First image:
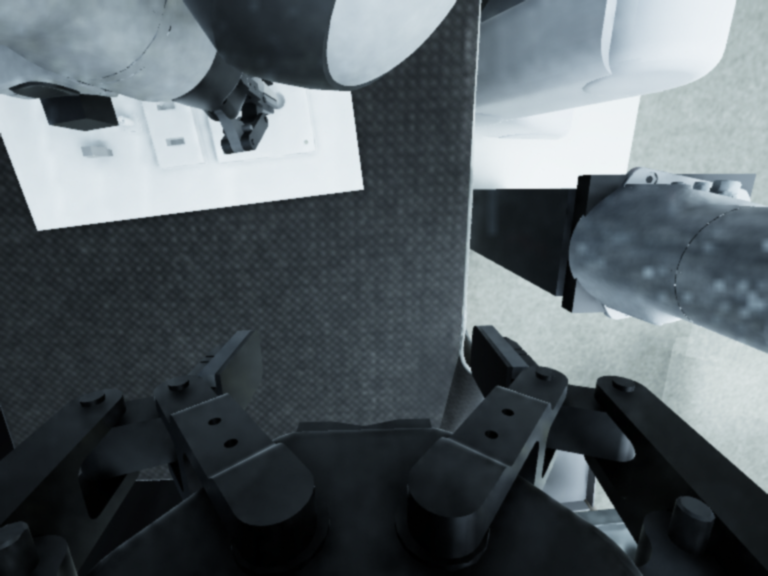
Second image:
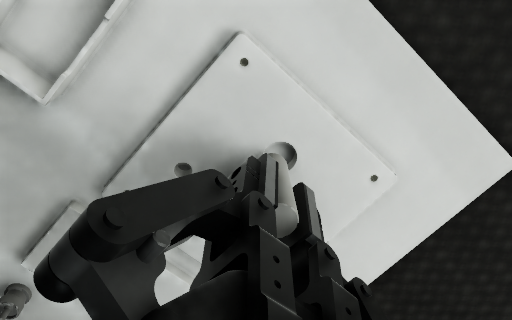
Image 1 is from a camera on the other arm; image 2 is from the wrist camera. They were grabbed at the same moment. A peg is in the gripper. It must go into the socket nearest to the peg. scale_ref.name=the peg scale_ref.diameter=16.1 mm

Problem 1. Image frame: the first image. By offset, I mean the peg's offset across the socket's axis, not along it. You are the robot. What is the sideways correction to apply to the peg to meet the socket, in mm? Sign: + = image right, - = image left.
+5.8 mm
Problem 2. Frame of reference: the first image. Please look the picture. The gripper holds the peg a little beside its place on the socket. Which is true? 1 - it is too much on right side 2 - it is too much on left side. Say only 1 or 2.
2
